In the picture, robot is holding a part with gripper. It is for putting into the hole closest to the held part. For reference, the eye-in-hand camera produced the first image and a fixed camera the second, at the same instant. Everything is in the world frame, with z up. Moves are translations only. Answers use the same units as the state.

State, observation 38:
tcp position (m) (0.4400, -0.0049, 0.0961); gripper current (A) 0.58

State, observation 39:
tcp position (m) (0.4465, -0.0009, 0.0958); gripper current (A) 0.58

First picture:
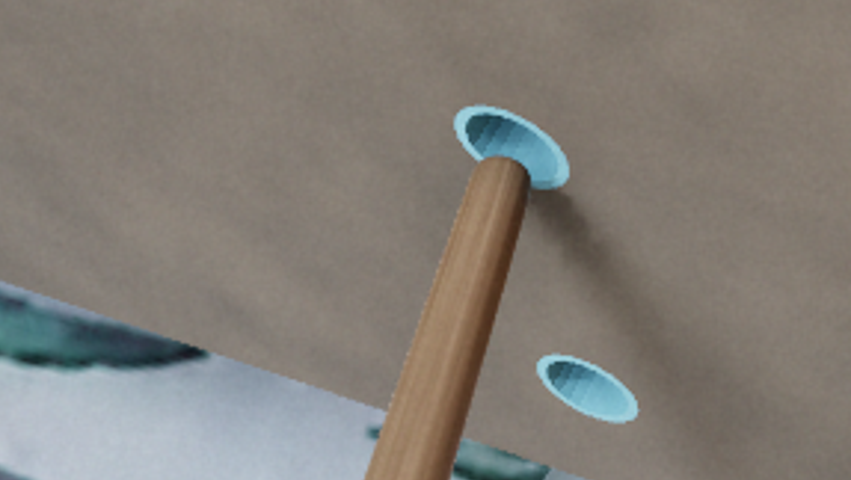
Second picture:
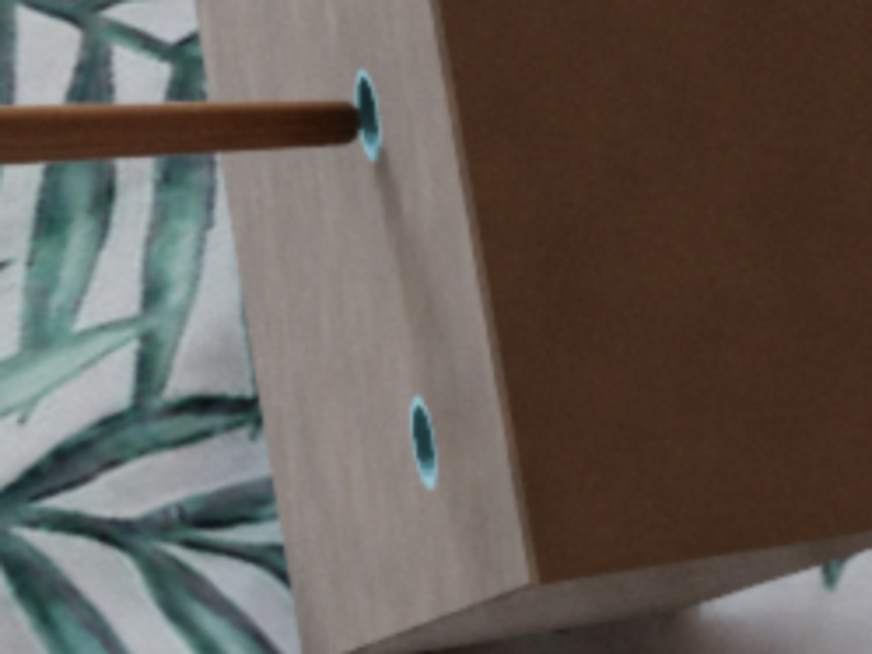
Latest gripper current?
0.58 A

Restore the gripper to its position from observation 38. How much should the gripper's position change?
(-0.0065, -0.0040, 0.0003)
